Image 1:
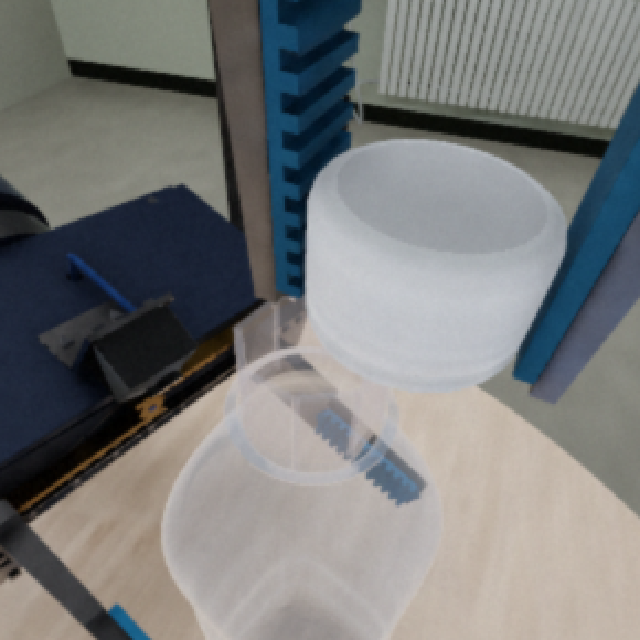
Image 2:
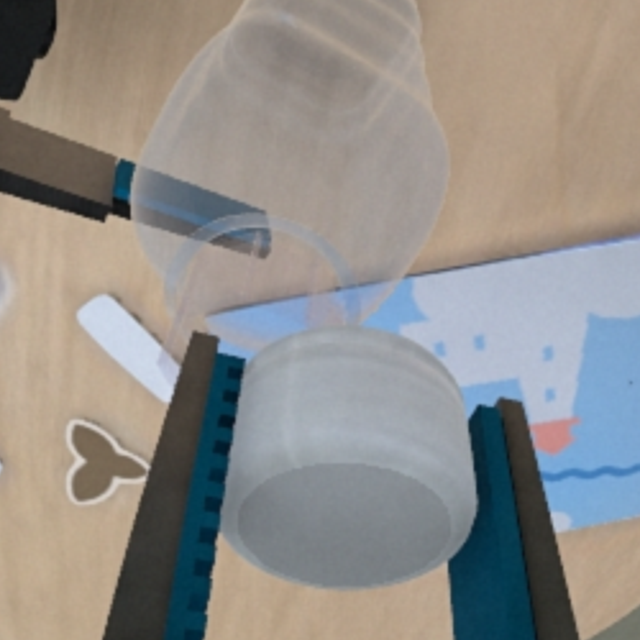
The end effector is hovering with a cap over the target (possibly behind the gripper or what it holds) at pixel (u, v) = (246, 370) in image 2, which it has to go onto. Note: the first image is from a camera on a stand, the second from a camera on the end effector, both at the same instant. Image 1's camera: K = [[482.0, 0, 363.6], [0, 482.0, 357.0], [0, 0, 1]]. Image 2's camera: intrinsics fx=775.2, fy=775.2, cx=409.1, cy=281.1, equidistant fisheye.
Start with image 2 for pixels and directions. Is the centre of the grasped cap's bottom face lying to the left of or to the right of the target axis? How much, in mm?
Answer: 15 mm right
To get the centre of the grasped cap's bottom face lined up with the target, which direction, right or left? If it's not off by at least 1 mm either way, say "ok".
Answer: left
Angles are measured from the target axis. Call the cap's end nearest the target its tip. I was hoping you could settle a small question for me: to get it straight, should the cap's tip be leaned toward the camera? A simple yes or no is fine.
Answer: No
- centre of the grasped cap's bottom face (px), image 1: (411, 318)
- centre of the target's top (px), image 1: (314, 341)
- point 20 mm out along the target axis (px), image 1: (319, 235)
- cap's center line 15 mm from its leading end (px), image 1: (430, 237)
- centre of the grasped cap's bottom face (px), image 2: (346, 405)
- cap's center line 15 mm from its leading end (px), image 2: (344, 488)
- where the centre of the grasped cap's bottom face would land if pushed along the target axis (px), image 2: (347, 371)
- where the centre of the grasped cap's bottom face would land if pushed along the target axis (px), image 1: (403, 353)
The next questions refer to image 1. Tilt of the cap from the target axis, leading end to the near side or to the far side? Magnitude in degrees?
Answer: 3 degrees to the far side
